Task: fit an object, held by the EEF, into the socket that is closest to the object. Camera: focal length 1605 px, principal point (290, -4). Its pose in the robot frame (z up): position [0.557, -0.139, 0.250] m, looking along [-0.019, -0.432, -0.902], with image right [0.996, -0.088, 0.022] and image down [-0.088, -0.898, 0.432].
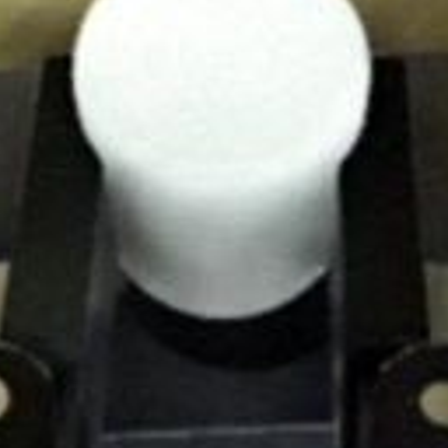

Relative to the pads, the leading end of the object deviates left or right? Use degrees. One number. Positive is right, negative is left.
0
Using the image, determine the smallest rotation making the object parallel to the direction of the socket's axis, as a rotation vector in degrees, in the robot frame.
[0, 0, 0]
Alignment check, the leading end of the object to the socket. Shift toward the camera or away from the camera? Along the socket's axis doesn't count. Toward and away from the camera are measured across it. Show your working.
Leading end at (225, 210), socket at (244, 241)
Gap along the axis ≈ 4.3 mm
Pushed straight in, it lands at (226, 227)
Its miss has a component of 14.1 px away from the camera
Scale that way ≈ 8.17 px/mm
Offset = 14.1 / 8.17 = 1.7 mm
Answer: toward
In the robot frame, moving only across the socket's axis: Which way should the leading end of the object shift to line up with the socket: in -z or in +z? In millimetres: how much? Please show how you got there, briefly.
Move right ≈ 2.1 mm, along [1.00, -0.08, -0.03]
Move away from the camera ≈ -1.7 mm, along [0.02, 0.50, -0.87]
z: 2.1 × -0.03 + -1.7 × -0.87 = 1.4 mm
Answer: +z, 1.4 mm
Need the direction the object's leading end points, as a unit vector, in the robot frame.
[-0.09, -0.86, -0.50]
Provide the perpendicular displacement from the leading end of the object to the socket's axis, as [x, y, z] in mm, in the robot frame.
[2.0, -1.0, 1.4]
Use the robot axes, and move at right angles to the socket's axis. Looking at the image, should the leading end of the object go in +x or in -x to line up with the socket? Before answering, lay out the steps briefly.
Move right ≈ 2.1 mm, along [1.00, -0.08, -0.03]
Move away from the camera ≈ -1.7 mm, along [0.02, 0.50, -0.87]
x: 2.1 × 1.0 + -1.7 × 0.02 = 2.1 mm
Answer: +x
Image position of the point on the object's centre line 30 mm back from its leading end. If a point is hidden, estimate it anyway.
(221, 63)
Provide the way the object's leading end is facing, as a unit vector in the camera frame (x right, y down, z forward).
[-0.02, 0.57, 0.82]
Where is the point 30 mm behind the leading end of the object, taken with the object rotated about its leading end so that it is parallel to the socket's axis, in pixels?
(219, 63)
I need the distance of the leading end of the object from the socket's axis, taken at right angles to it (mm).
2.7 mm
